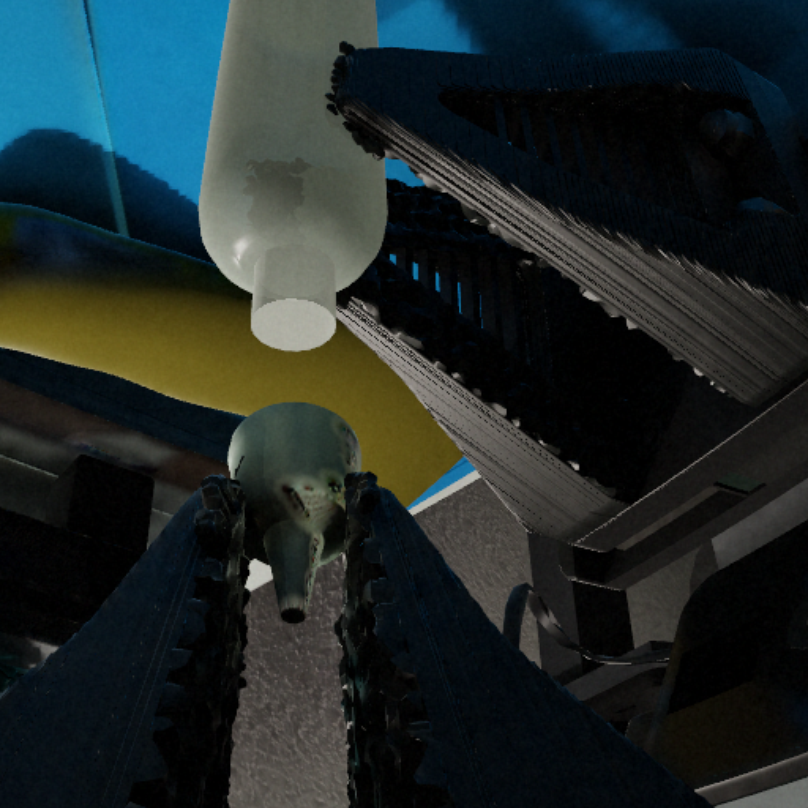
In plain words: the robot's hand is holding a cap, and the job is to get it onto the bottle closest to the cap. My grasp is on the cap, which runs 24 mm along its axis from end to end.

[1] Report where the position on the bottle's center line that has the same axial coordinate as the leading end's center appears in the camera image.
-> [288, 464]
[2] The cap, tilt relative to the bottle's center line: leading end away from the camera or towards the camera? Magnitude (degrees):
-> 20° away
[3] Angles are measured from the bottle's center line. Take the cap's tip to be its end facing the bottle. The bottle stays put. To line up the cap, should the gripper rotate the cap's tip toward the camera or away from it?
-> Rotate the tip 20° toward the camera.
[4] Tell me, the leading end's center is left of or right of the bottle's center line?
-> right
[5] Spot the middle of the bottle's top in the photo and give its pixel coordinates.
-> [293, 325]
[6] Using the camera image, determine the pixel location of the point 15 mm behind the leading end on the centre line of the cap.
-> [293, 549]
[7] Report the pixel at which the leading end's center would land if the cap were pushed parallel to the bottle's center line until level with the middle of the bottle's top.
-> [299, 313]
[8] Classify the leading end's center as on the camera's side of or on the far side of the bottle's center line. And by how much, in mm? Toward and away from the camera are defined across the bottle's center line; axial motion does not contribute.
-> 2.5 mm to the camera's side
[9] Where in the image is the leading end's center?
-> [295, 453]
